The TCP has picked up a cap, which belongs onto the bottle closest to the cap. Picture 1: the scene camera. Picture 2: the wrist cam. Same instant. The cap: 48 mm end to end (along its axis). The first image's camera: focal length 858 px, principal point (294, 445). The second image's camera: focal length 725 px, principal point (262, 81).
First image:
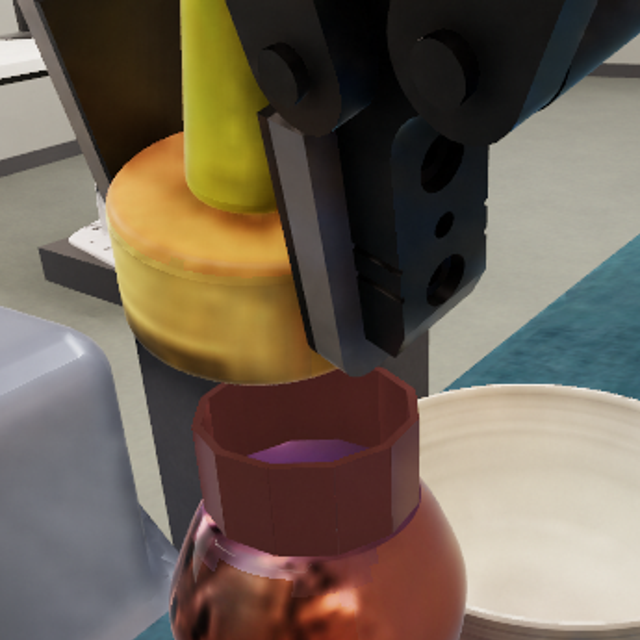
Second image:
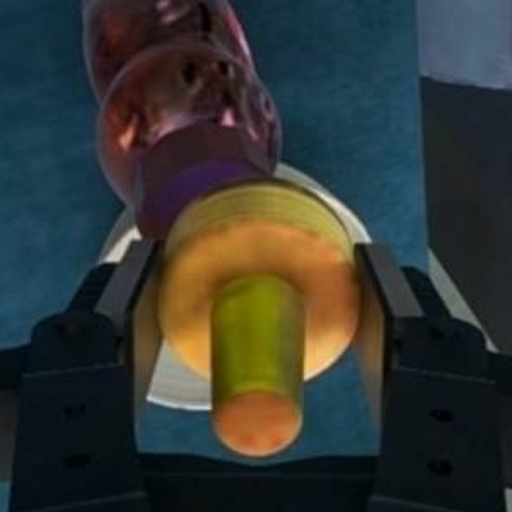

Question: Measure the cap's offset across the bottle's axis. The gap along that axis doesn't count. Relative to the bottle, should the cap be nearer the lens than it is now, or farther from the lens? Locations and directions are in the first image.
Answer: Nearer

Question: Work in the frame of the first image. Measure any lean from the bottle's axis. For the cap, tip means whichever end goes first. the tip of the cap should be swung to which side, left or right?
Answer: right

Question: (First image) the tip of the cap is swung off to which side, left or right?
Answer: left

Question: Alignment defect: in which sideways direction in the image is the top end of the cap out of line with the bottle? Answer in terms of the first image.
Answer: Right

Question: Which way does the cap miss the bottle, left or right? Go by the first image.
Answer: left

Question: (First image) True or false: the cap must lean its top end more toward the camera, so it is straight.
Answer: False

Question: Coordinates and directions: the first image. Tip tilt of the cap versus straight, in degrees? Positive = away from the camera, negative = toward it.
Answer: +15°

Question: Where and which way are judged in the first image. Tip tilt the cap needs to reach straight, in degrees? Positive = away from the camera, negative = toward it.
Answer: -15°
